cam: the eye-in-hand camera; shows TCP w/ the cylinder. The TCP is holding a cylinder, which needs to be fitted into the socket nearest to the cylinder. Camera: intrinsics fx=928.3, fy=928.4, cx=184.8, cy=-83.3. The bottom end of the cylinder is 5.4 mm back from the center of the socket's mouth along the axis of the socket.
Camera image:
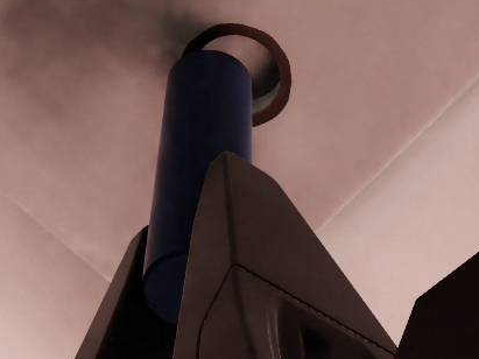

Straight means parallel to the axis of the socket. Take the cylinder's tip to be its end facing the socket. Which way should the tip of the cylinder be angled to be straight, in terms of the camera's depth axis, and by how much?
Away from the camera, 10.4°
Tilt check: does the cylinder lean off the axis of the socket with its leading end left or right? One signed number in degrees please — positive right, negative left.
-11.3
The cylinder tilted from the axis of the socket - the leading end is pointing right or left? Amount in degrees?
left, 11.3 deg
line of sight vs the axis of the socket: 24.3 deg
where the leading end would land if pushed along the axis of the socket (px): [213, 72]
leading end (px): [209, 83]
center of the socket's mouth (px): [236, 76]
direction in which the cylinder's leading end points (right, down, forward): [0.06, -0.45, 0.89]
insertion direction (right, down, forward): [0.19, -0.23, 0.95]
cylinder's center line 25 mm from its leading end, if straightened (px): [184, 143]
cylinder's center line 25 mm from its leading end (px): [204, 175]
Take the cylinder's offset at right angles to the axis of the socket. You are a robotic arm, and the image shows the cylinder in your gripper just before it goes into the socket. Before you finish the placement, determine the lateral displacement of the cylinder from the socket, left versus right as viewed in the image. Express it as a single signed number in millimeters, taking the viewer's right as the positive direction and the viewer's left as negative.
-4.3 mm
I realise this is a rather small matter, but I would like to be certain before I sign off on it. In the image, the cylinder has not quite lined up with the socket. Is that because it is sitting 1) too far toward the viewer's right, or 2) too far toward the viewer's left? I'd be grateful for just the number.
2
